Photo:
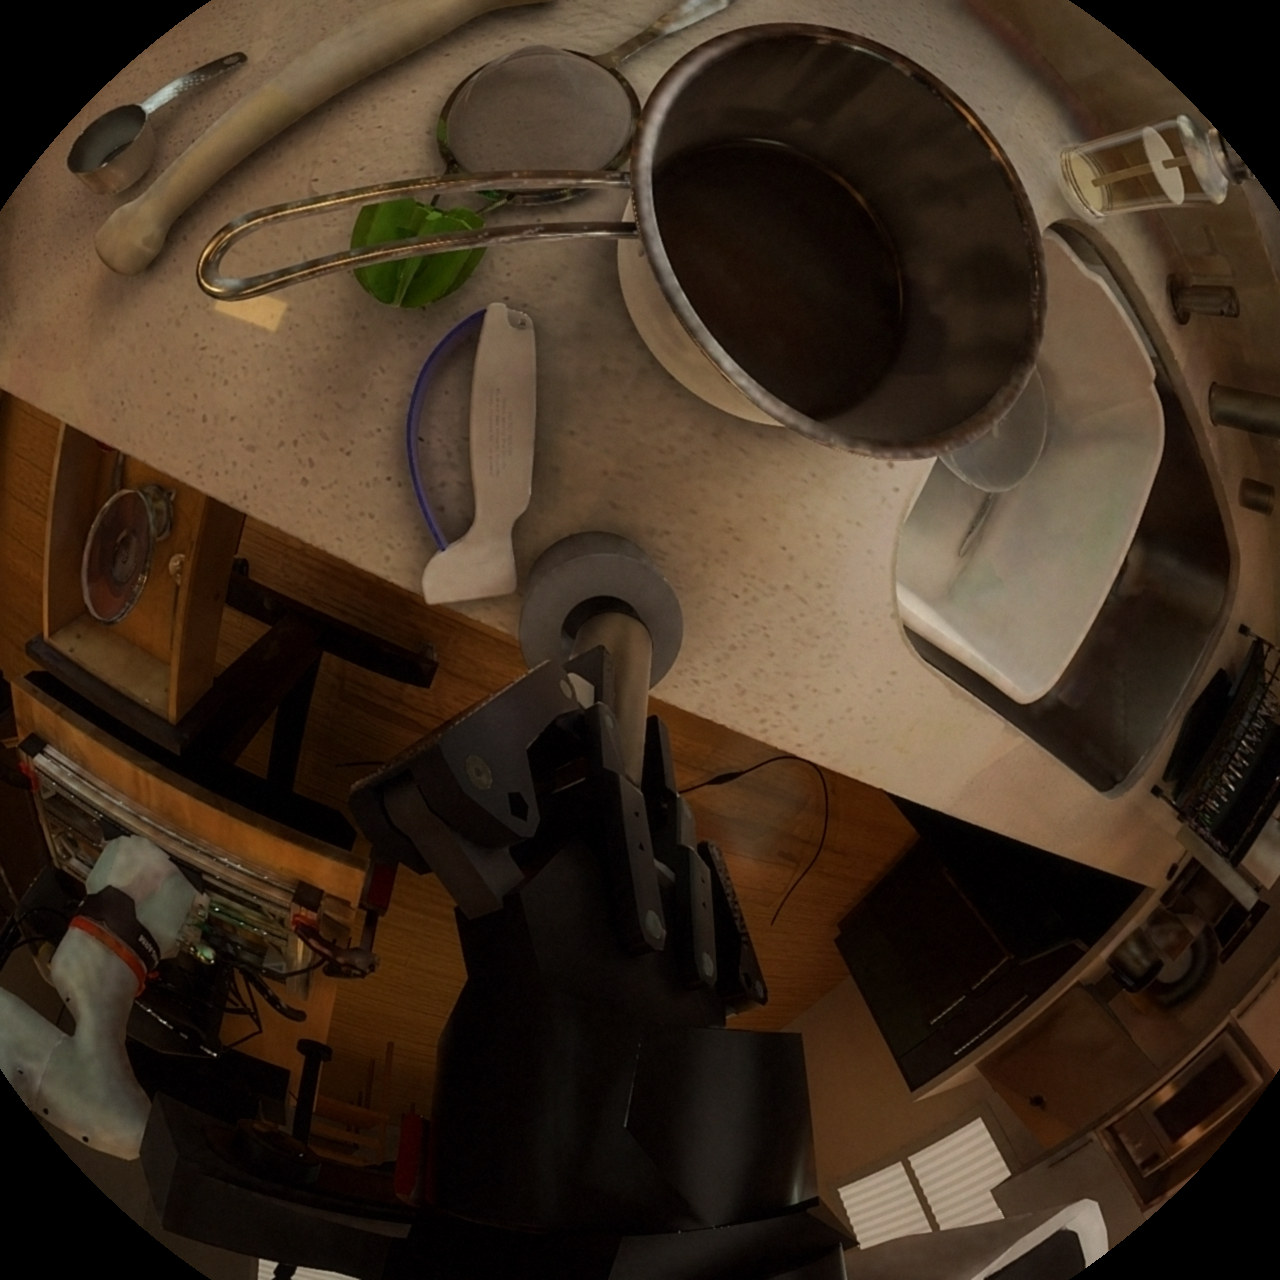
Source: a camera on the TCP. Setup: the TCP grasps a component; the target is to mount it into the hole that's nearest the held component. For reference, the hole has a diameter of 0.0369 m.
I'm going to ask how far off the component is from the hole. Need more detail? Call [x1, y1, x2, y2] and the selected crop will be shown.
[550, 530, 710, 690]
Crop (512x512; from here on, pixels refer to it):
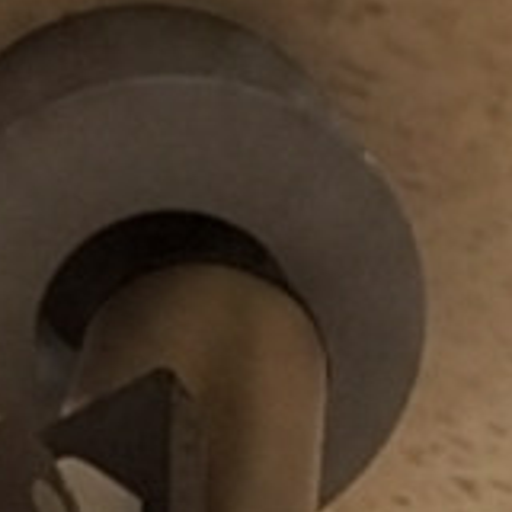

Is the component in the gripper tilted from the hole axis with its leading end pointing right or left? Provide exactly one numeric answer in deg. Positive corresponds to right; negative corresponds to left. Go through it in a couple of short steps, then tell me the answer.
Leading end at [205, 359]
10 mm back along its center line: [197, 405]
If it were straight, that would be at [214, 391]
The difference has a component of 21.0 px left
At about 7.95 px/mm, that's 21.0 / 7.95 = 2.6 mm
Its back end leans asin(2.6 / 10) = 15° that way, so its leading end points right
=> 15

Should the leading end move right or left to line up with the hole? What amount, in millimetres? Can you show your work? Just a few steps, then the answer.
Leading end at [205, 359], hole at [167, 336]
Gap along the axis ≈ 11.1 mm
Pushed straight in, it lands at [195, 326]
Its miss has a component of 30.0 px right
Scale that way ≈ 7.31 px/mm
Offset = 30.0 / 7.31 = 4.1 mm
=> 4.1 mm left

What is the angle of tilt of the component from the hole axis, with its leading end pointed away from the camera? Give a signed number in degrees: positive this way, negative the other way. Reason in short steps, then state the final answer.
Leading end at [205, 359]
10 mm back along its center line: [197, 405]
If it were straight, that would be at [214, 391]
The difference has a component of 10.5 px farther from the camera
At about 7.14 px/mm, that's 10.5 / 7.14 = 1.5 mm
Its back end leans asin(1.5 / 10) = 9° that way, so its leading end points closer to the camera
=> -9
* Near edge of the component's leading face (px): [171, 254]
